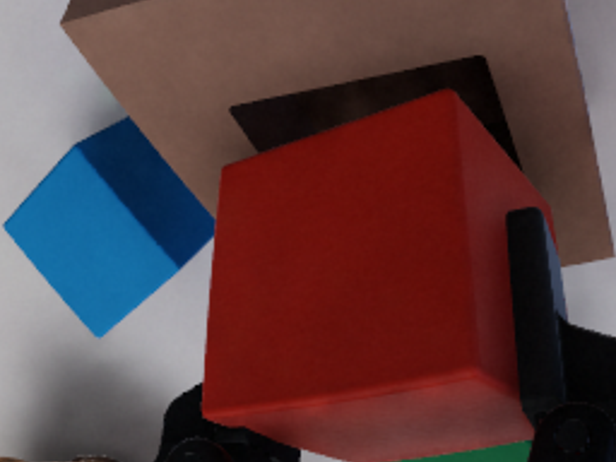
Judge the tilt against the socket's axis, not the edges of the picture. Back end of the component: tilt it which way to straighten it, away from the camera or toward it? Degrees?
Toward the camera, 5°
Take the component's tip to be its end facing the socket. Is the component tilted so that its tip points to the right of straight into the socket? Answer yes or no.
no
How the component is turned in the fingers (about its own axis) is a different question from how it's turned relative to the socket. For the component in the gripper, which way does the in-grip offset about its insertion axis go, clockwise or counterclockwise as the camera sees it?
counterclockwise
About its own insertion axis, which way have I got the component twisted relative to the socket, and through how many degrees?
Counterclockwise, through 11 degrees.
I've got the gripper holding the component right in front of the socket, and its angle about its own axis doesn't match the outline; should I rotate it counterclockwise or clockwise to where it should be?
Rotate it 11° clockwise.
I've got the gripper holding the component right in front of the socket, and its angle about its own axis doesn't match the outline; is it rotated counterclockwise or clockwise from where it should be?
It's rotated 11° counterclockwise from where it should be.
